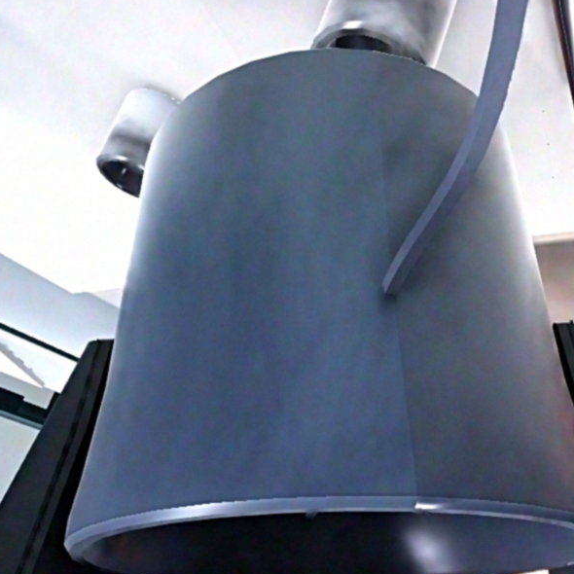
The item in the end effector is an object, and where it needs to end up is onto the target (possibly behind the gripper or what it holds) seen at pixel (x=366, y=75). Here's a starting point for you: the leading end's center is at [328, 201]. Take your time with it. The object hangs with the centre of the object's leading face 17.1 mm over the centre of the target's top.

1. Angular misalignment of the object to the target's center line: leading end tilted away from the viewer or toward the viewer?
Away

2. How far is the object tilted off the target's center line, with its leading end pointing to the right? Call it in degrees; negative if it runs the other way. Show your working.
Leading end at [328, 201]
50 mm back along its center line: [337, 560]
If it were straight, that would be at [205, 543]
The difference has a component of 121.2 px to the right
At about 8.53 px/mm, that's 121.2 / 8.53 = 14.2 mm
Its tail end leans asin(14.2 / 50) = 16° that way, so its leading end points to the left
=> -16

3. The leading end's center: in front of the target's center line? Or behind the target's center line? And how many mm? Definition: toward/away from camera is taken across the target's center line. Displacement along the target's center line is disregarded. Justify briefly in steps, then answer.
Leading end at [328, 201], target at [366, 75]
Gap along the axis ≈ 17.1 mm
Pushed straight on, it lands at [362, 108]
Its miss has a component of 32.9 px away from the viewer
Scale that way ≈ 4.51 px/mm
Offset = 32.9 / 4.51 = 7.3 mm
=> Behind, 7.3 mm
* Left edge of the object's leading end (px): [144, 176]
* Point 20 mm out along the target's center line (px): [324, 191]
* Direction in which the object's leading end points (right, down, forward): [-0.01, -0.89, 0.46]
